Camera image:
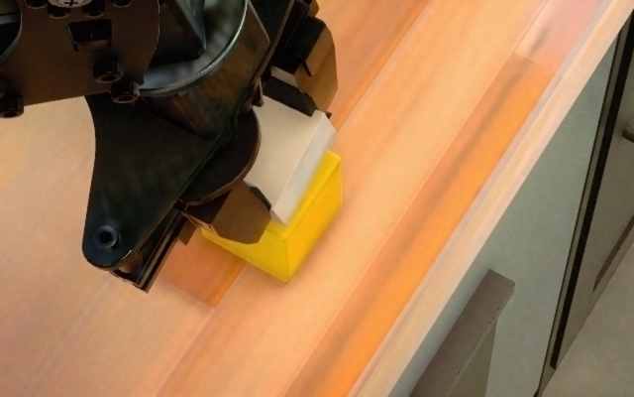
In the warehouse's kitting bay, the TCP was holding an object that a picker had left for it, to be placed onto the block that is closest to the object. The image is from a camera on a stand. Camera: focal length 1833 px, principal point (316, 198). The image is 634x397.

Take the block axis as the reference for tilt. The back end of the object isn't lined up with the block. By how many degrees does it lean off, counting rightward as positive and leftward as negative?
-13°
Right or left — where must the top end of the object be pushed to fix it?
It must be pushed to the right.
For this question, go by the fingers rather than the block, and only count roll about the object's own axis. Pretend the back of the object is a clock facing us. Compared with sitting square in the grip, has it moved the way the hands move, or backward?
It has moved backward, 2°.
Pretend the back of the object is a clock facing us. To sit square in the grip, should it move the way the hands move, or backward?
It should move the way the hands move, 2°.
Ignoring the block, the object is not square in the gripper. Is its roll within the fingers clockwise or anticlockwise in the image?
Anticlockwise
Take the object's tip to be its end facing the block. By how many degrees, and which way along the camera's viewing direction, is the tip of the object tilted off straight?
7° away from the camera
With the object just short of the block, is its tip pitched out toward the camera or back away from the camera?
Back away from the camera
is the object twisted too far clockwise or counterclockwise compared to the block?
counterclockwise
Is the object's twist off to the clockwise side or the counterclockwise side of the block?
counterclockwise
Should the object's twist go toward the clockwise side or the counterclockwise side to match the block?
clockwise
